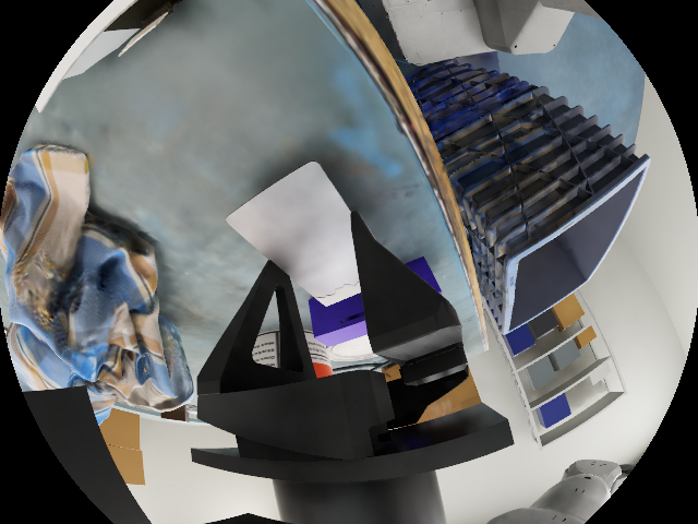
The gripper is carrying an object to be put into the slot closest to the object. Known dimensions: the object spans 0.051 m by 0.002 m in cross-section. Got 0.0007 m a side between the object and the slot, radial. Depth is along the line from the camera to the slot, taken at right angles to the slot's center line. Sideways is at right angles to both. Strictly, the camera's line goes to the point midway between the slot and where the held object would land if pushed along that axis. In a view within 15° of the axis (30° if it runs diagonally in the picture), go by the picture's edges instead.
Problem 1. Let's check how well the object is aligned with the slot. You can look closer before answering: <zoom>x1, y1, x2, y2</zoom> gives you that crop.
<zoom>230, 160, 470, 400</zoom>
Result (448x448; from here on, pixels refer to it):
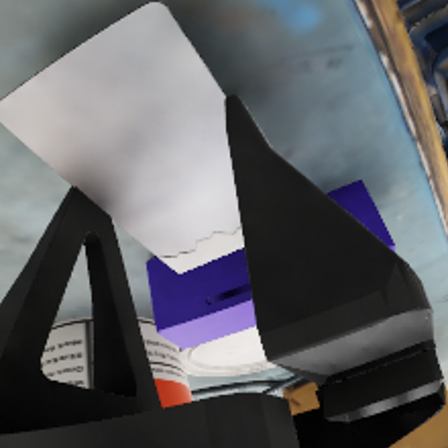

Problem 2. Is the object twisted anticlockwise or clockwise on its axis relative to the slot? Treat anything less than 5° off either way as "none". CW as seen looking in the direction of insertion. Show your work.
Across its leading end, its midline runs from (178,272) to (302,219)
Matched to the slot, that would run from (179,274) to (301,218)
So it's rolled about 2° clockwise
=> none

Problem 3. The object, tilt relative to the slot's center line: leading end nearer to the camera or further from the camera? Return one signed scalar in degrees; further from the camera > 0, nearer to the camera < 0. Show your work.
Leading end at (238,247)
50 mm back along its center line: (163,166)
If it were straight, that would be at (186,164)
The difference has a component of 12.0 px further from the camera
At about 2.58 px/mm, that's 12.0 / 2.58 = 4.7 mm
Its tail end leans asin(4.7 / 50) = 5° that way, so its leading end points nearer to the camera
=> -5

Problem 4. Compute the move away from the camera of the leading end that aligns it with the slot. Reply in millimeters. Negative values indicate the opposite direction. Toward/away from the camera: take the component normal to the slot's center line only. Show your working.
Leading end at (238,247), slot at (261,282)
Gap along the axis ≈ 34.4 mm
Pushed straight in, it lands at (260,283)
Its miss has a component of 0.5 px nearer to the camera
Scale that way ≈ 2.11 px/mm
Offset = 0.5 / 2.11 = 0.2 mm
=> +0.2

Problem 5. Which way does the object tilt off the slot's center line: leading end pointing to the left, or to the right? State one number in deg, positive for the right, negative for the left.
+7
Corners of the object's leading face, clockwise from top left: (178,270), (301,217), (302,222), (179,274)
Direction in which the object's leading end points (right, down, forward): [0.44, 0.54, 0.71]
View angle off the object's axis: 38°
